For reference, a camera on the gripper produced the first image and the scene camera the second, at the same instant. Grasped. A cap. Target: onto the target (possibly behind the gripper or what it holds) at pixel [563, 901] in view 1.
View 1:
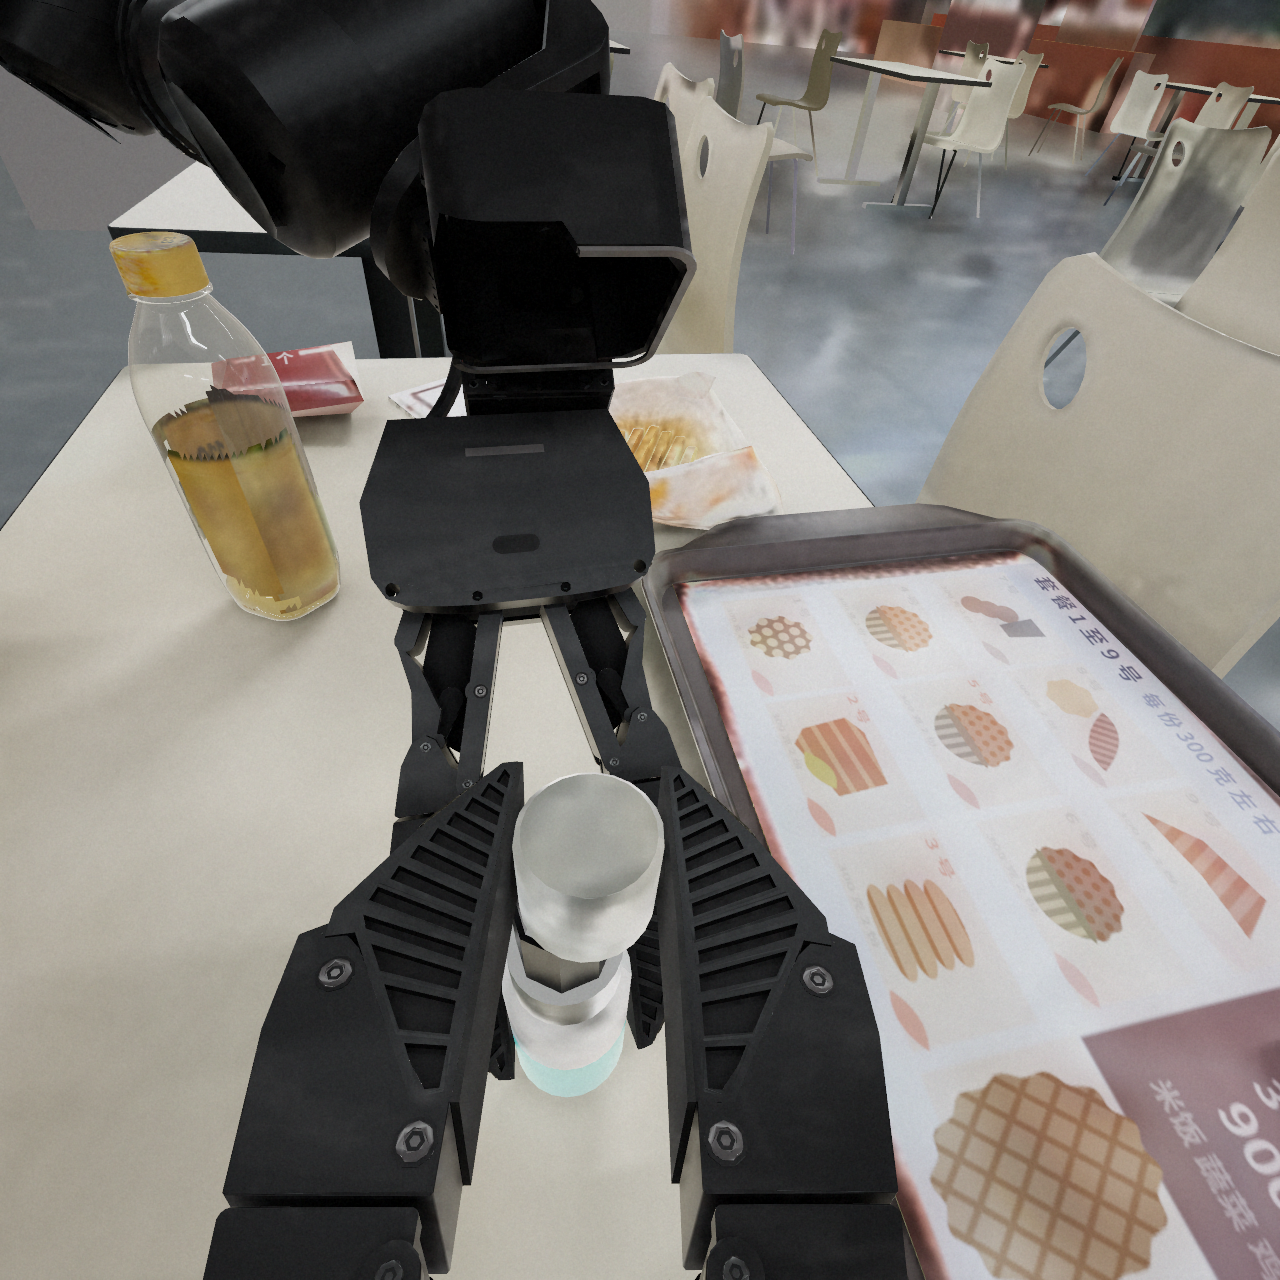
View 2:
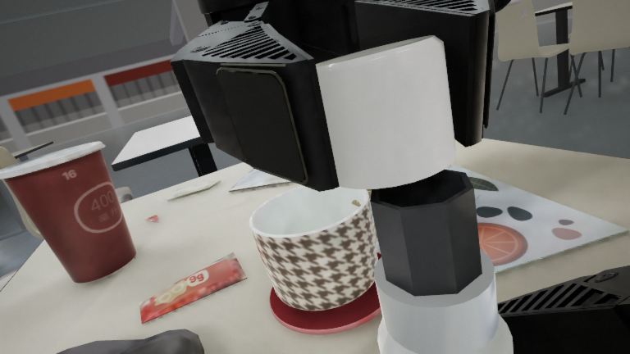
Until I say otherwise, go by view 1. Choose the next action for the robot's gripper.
Shift the cap 6 mm to the left and 2 mm away from the viewer. Then push it straight on.
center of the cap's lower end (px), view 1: (587, 892)
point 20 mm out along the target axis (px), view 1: (560, 859)
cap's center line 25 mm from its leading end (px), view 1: (589, 833)
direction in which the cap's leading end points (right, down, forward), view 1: [-0.07, 0.73, 0.68]
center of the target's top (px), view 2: (418, 186)
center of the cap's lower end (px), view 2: (388, 161)
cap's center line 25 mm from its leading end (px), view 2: (368, 55)
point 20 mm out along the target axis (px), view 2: (406, 106)
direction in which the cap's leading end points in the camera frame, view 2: [0.24, 0.91, 0.33]
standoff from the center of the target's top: 8 mm
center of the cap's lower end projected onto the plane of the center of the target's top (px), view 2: (394, 191)
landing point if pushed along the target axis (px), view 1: (587, 907)
